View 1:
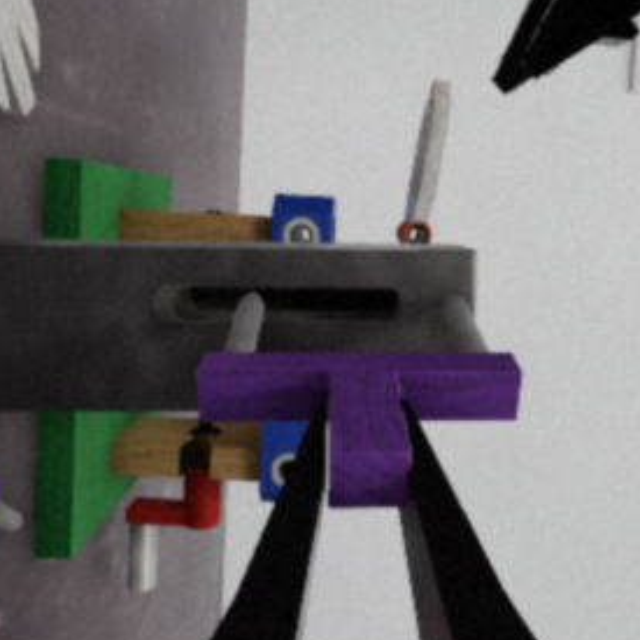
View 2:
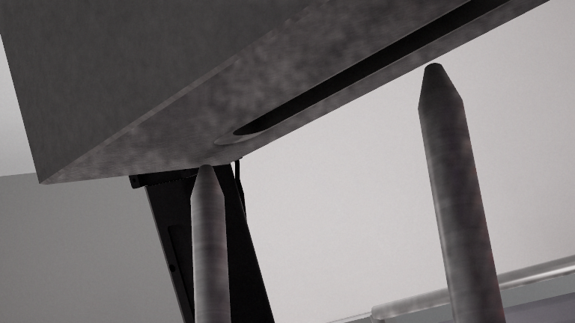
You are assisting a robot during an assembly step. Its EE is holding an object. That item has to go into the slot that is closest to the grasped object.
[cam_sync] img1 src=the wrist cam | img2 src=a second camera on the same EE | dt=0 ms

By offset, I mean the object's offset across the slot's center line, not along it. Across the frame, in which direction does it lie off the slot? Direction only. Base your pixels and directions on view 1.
right
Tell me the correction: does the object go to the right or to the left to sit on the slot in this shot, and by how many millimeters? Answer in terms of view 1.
To the left, 19.1 millimeters
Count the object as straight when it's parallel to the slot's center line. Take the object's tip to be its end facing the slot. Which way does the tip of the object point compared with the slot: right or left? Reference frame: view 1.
Left
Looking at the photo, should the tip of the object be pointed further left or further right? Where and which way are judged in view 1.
It should be pointed further right.
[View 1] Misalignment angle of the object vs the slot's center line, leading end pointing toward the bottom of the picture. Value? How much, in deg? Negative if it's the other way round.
-16
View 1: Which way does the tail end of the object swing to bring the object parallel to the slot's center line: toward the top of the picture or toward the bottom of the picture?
up
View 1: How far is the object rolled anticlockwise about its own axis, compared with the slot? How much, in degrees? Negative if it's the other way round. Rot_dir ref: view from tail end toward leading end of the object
-1
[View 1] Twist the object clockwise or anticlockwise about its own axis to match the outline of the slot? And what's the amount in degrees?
anticlockwise, 1°
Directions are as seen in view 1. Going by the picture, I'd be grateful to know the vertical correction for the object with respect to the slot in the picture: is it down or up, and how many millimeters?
Down, 2.1 mm
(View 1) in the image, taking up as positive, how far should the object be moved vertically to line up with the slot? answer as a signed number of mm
-2.1 mm
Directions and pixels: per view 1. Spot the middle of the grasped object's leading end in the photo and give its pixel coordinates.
x=353, y=297
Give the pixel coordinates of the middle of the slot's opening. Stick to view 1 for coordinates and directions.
x=287, y=304
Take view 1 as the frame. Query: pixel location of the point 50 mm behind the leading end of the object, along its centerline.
x=361, y=389
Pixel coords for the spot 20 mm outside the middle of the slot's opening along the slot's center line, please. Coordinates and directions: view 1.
x=279, y=314
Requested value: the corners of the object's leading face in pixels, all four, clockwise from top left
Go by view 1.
x=247, y=290, x=457, y=293, x=456, y=304, x=247, y=302
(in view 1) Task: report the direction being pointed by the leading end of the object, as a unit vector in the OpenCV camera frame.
[-0.08, -0.35, 0.94]
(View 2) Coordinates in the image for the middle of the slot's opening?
x=371, y=64
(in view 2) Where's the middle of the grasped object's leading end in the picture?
x=303, y=123
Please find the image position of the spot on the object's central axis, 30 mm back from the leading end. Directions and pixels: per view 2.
x=319, y=283
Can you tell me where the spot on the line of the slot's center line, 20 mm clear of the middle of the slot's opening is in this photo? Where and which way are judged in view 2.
x=412, y=177
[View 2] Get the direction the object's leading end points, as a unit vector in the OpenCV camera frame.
[-0.08, -0.94, 0.34]
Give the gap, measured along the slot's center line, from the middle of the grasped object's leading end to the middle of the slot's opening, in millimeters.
2.9 mm
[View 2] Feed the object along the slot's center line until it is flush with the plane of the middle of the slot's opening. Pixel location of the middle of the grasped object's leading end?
x=298, y=108
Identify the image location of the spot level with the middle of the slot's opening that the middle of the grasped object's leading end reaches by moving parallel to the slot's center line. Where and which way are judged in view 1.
x=353, y=296
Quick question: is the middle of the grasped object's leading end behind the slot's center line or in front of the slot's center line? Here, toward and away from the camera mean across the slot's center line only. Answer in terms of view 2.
behind
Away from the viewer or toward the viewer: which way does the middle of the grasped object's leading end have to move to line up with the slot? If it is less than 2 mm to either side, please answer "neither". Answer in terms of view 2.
toward
